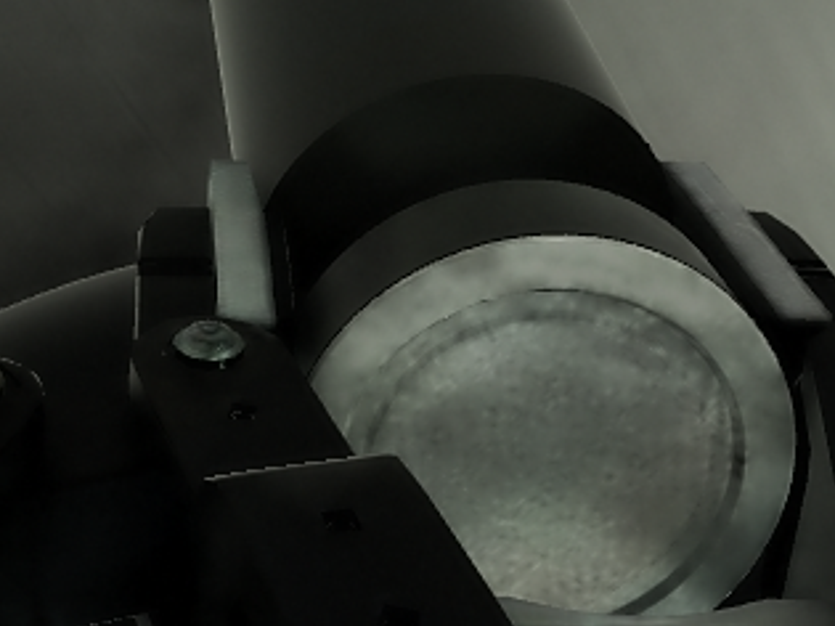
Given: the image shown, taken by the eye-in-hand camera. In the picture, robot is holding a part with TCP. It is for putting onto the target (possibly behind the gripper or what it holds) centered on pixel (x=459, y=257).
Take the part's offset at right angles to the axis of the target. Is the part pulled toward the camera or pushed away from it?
pushed
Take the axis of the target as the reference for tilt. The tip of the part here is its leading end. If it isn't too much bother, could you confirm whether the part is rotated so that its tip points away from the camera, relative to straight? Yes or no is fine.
Yes
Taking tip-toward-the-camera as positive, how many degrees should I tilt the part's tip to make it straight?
13 degrees
